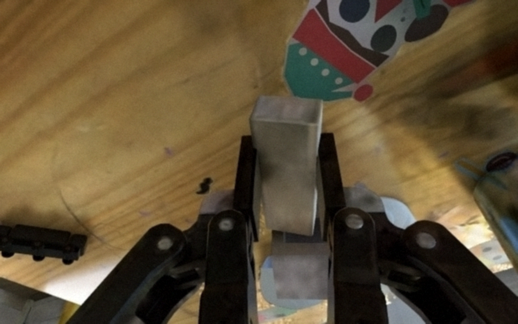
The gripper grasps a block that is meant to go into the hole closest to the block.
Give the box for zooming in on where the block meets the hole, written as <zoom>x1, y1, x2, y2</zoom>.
<zoom>220, 90, 430, 300</zoom>
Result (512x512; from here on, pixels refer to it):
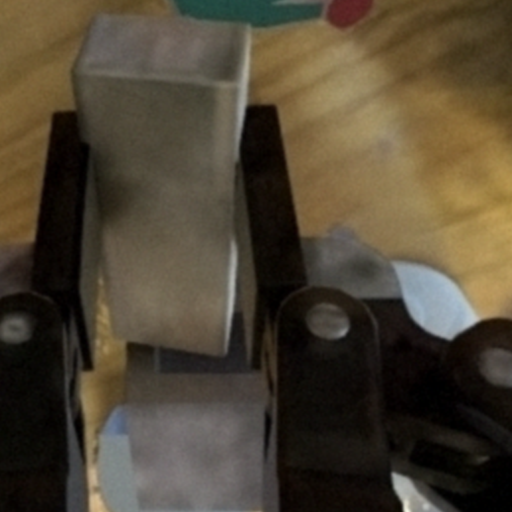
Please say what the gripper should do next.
Tilt the block's back end 4 degrees further from the camera, pivoting on its leading end. Twist it 11 degrees anticlockwise, as seen from its back end. Shift the block 8.7 mm to the right and 3.0 mm nearer to the camera. Then push it straight in.
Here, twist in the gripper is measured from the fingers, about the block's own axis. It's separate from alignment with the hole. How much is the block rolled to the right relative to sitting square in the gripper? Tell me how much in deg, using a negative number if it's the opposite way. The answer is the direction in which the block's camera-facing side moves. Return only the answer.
-11
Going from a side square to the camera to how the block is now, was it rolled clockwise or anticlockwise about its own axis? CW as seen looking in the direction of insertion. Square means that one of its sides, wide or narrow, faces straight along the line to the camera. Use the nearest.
clockwise
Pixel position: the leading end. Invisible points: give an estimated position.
[173, 319]
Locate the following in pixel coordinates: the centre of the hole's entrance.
[214, 341]
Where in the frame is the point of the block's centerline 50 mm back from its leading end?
[166, 163]
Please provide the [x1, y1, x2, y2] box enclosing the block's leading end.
[111, 283, 234, 358]
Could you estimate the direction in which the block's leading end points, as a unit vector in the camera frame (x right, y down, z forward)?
[0.10, 0.67, 0.74]
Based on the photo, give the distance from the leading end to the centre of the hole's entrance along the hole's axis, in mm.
4.1 mm
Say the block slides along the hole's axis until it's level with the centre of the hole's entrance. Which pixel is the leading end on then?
[174, 330]
